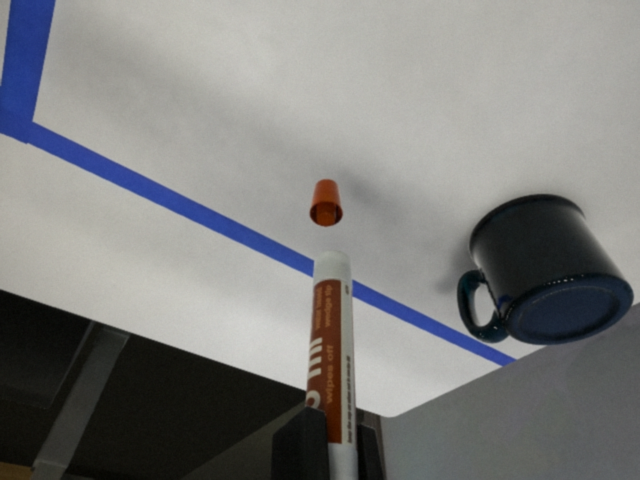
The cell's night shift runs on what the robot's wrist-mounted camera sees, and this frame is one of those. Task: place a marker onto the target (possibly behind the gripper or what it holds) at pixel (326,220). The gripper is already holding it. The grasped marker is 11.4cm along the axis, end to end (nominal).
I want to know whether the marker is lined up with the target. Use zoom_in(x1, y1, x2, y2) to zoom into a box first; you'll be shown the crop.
zoom_in(270, 180, 460, 370)
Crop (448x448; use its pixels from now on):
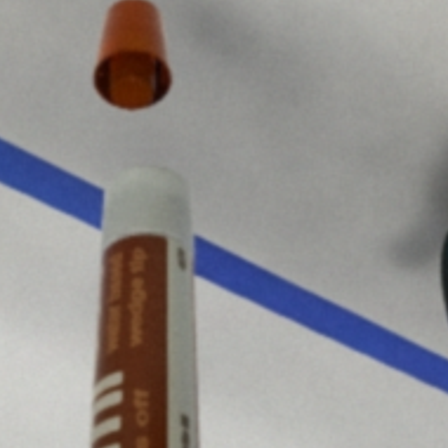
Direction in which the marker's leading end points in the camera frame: [0.04, -0.69, 0.72]
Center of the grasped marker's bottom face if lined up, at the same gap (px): [129, 202]
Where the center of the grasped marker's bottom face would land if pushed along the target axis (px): [148, 88]
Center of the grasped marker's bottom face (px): [148, 195]
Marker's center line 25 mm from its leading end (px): [146, 298]

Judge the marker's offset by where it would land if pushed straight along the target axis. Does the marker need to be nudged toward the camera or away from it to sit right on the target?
Away from it

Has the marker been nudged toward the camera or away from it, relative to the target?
Toward it
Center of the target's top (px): [132, 95]
